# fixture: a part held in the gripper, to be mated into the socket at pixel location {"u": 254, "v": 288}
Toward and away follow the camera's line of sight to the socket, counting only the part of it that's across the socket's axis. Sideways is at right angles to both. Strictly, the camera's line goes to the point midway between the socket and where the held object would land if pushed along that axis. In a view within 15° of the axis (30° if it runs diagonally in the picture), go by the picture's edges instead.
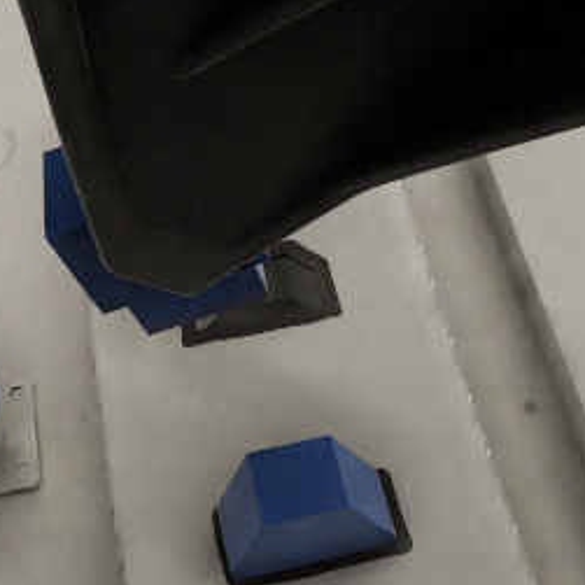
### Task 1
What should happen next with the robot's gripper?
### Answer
Tilt the part's top 10° right, pivoting on its bottom. Move the part 7 mm right and 7 mm farther from the camera. Then slide it straight in.
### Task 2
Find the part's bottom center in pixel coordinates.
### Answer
(203, 290)
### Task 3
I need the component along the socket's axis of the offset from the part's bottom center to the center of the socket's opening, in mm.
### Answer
13
